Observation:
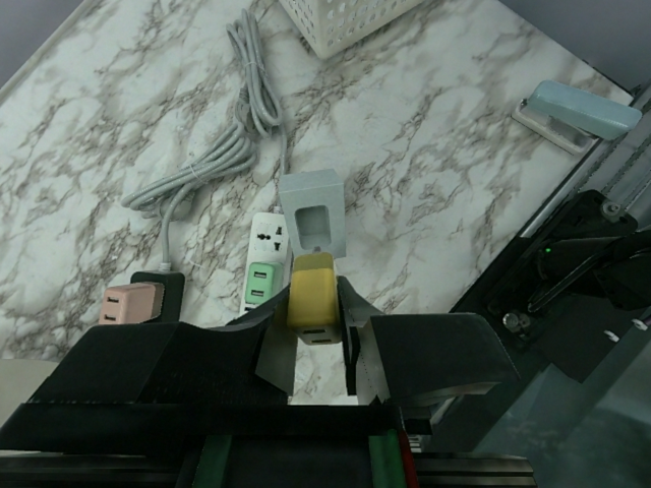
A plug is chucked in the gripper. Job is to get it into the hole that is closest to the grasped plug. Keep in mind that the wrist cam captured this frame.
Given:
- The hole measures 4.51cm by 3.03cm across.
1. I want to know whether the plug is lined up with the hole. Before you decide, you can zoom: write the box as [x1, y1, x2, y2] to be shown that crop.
[240, 190, 440, 390]
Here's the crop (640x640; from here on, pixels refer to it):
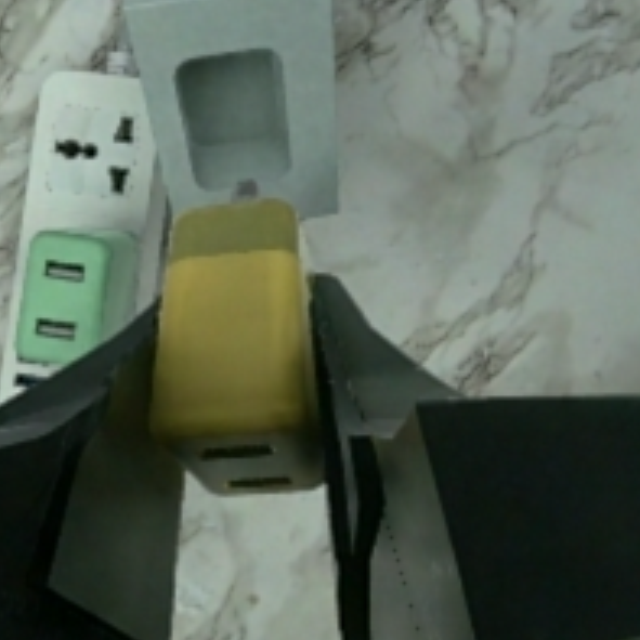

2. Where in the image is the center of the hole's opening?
(236, 124)

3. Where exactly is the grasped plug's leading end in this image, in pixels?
(251, 197)

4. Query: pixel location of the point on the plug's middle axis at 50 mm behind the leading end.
(248, 401)

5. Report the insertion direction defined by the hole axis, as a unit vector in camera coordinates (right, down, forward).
[-0.15, -0.57, 0.81]

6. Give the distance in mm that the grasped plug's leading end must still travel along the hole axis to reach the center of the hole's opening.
35.7 mm

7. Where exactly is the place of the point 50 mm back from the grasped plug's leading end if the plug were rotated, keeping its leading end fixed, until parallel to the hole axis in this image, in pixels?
(287, 365)

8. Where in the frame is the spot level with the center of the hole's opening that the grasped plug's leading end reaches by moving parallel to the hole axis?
(236, 124)

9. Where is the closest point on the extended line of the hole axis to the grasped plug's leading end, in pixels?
(251, 198)

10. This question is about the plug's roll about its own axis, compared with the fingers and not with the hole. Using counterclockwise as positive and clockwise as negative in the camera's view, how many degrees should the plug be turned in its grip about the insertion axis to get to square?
-6.2°

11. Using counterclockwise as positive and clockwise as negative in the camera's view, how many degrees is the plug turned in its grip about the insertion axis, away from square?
+6.2°

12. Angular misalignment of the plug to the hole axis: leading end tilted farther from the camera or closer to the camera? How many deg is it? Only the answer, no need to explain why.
Closer, 12.4°

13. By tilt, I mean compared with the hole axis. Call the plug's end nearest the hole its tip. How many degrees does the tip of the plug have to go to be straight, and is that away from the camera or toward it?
12.4°, away from the camera

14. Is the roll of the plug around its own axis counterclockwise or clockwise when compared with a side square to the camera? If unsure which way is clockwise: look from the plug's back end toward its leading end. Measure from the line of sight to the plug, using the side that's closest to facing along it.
Counterclockwise

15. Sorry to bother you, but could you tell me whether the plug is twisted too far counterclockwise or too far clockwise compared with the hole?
Counterclockwise

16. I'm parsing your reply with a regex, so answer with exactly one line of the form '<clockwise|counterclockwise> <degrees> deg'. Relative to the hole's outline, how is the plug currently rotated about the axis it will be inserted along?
counterclockwise 6.8 deg

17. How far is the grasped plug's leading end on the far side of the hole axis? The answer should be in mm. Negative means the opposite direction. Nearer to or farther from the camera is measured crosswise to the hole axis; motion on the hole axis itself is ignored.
-0.1

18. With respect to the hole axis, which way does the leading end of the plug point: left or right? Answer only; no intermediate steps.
Right

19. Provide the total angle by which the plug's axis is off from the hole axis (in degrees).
16.0°
